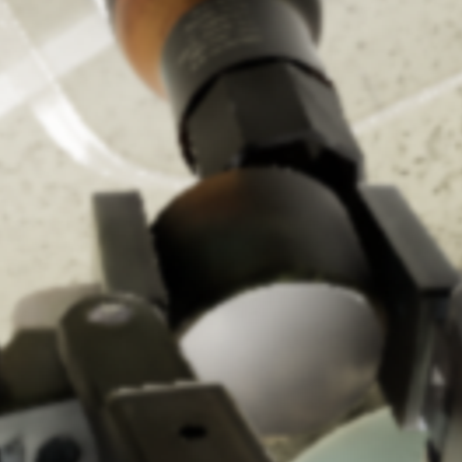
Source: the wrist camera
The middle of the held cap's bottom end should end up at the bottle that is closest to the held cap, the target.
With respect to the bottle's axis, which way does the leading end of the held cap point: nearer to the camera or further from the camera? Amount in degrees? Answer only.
0°
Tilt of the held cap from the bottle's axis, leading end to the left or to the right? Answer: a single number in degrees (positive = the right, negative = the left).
0
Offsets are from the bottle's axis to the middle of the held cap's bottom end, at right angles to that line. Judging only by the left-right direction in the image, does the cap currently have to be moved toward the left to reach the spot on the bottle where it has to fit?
No
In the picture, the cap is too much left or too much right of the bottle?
Too much left
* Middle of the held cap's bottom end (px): (246, 255)
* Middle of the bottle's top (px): (288, 203)
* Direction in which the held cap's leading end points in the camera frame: [-0.04, -0.56, 0.83]
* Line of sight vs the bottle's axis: 39°
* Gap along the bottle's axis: 0.94 cm
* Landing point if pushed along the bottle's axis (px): (236, 218)
